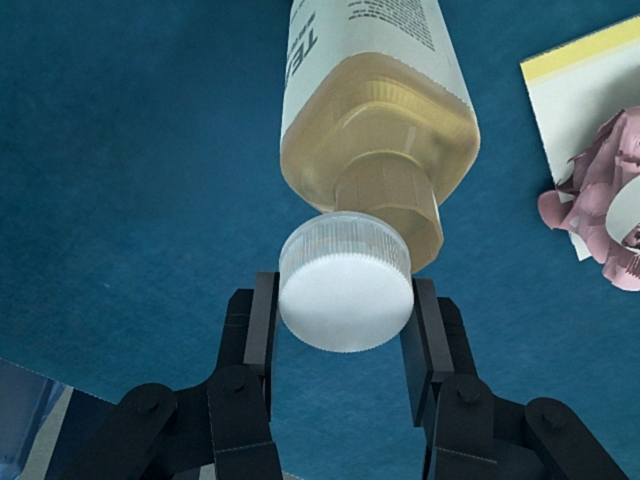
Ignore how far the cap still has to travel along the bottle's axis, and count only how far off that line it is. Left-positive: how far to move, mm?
-13.4 mm
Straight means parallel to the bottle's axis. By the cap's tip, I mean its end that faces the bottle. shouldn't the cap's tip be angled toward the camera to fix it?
yes
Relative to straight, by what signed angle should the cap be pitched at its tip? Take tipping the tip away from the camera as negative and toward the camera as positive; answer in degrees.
+9°
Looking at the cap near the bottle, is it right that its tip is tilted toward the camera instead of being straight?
No
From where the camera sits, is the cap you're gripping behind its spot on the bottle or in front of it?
Behind
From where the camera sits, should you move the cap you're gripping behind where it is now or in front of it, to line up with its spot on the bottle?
In front
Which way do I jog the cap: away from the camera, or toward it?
toward
